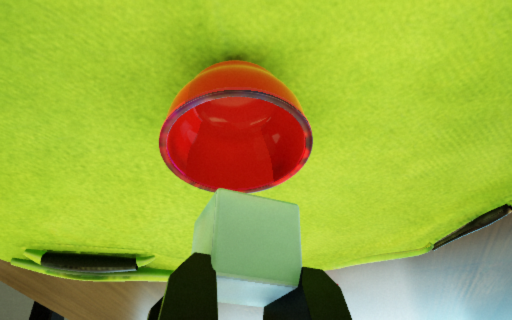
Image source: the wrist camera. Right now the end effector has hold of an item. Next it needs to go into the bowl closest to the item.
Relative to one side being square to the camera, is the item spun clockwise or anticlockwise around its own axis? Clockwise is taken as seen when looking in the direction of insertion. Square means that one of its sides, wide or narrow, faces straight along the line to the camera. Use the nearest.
clockwise
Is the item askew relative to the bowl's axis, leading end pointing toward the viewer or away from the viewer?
toward
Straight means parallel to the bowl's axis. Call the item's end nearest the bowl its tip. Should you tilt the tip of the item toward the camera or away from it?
away
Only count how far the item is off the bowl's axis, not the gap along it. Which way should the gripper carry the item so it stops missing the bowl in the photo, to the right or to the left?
It should carry it to the left.
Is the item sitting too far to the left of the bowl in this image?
No
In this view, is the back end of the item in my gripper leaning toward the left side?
Yes
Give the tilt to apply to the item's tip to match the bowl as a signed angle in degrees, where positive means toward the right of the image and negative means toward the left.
-3.6°
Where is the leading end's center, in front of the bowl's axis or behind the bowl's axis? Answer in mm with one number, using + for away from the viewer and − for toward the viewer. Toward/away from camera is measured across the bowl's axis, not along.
7.1
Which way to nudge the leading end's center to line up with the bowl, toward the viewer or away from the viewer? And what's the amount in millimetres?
7.1 mm toward
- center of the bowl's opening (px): (236, 150)
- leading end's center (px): (244, 212)
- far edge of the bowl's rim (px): (238, 191)
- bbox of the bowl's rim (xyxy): [167, 97, 305, 191]
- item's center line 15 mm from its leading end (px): (243, 261)
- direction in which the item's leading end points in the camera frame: [0.01, -0.83, 0.55]
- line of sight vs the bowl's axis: 48.0 degrees
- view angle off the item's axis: 63.9 degrees
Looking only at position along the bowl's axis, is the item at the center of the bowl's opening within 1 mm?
no
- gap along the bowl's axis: 18.2 mm
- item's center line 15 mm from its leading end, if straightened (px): (246, 259)
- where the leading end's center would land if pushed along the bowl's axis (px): (242, 164)
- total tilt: 8.0 degrees
